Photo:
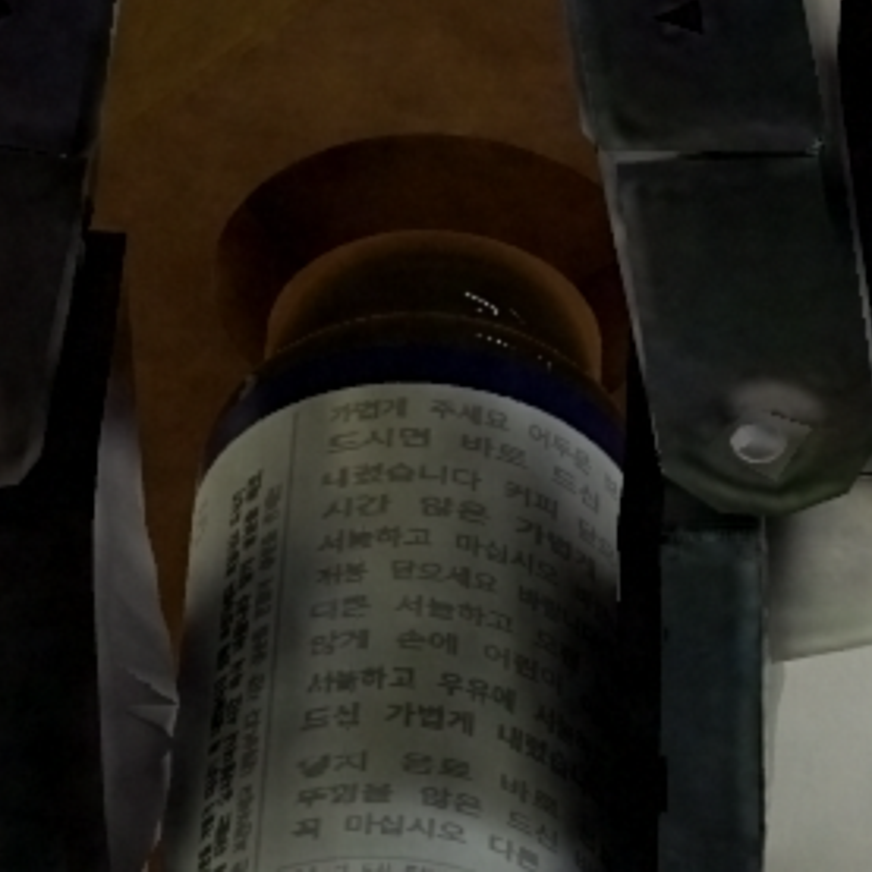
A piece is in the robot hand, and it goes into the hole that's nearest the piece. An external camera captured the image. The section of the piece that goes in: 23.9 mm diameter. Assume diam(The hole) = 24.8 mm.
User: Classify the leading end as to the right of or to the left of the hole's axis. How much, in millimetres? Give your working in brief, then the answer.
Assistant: Leading end at [434, 344], hole at [438, 289]
Gap along the axis ≈ 4.6 mm
Pushed straight in, it lands at [439, 282]
Its miss has a component of 0.3 px right
Scale that way ≈ 18.31 px/mm
Offset = 0.3 / 18.31 = 0.0 mm
=> 0.0 mm

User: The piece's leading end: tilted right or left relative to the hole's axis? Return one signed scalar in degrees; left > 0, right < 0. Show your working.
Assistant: Leading end at [434, 344]
30 mm back along its center line: [402, 763]
If it were straight, that would be at [398, 765]
The difference has a component of 3.6 px right
At about 19.13 px/mm, that's 3.6 / 19.13 = 0.2 mm
Its rear end leans asin(0.2 / 30) = 0° that way
=> 0

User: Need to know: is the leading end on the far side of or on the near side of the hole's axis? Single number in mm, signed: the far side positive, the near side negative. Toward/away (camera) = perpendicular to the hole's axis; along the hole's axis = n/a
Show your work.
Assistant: Leading end at [434, 344], hole at [438, 289]
Gap along the axis ≈ 4.6 mm
Pushed straight in, it lands at [439, 282]
Its miss has a component of 7.5 px to the near side
Scale that way ≈ 12.34 px/mm
Offset = 7.5 / 12.34 = 0.6 mm
=> -0.6

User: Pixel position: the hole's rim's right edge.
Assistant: [664, 307]
